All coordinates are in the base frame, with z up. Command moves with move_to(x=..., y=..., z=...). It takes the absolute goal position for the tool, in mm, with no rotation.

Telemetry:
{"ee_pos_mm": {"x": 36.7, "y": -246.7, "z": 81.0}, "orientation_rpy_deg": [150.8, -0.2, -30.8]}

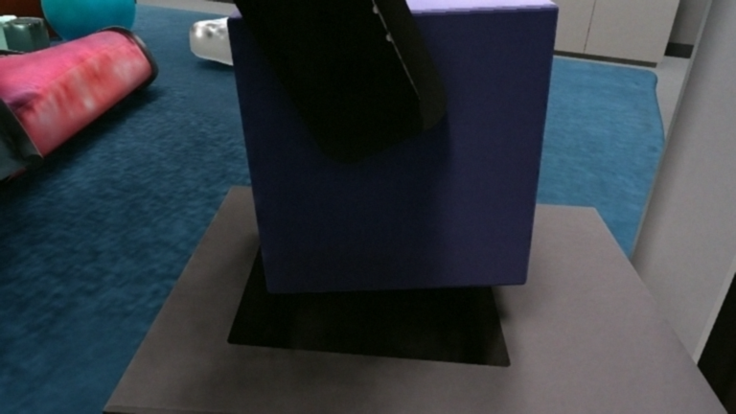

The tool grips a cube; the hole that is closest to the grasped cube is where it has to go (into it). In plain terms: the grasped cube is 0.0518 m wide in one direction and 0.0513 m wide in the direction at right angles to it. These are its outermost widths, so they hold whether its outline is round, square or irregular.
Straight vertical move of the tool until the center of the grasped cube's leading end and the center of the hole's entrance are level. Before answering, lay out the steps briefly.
Now at {"x": 36.7, "y": -246.7, "z": 81.0}
Move by {"x": 0.0, "y": 0.0, "z": -8.2}
x: 36.7 + 0.0 = 36.7
y: -246.7 + 0.0 = -246.7
z: 81.0 - 8.2 = 72.8
Answer: move_to(x=36.7, y=-246.7, z=72.8)
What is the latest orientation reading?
[150.8, -0.2, -30.8]
